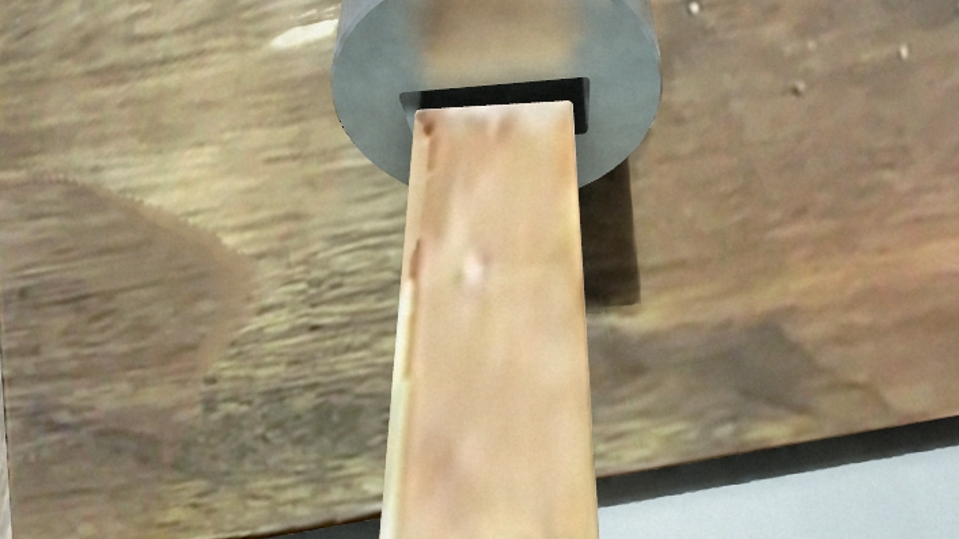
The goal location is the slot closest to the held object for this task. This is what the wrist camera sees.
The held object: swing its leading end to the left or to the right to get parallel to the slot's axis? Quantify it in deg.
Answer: 0.6° left

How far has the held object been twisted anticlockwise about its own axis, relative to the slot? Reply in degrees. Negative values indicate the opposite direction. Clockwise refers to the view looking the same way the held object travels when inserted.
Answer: -1.0

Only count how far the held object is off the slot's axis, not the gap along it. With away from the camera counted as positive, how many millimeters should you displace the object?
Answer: 4.9 mm

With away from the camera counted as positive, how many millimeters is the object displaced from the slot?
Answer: -4.9 mm

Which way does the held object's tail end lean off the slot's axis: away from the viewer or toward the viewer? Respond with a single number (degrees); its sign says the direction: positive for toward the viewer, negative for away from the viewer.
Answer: -0.7

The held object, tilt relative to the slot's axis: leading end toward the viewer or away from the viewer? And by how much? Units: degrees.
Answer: 0.7° toward

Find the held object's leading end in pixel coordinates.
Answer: [494, 118]

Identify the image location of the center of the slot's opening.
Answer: [497, 114]

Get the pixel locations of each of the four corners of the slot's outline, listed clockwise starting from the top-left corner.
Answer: [397, 92], [590, 76], [588, 133], [416, 146]

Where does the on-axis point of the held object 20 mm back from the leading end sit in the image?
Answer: [493, 250]

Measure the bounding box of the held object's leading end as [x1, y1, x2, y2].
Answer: [414, 98, 572, 136]

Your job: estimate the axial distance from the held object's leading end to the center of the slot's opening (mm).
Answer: 5.2

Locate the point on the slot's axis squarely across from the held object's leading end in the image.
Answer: [497, 142]

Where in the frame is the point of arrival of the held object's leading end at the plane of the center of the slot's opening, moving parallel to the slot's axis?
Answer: [494, 88]
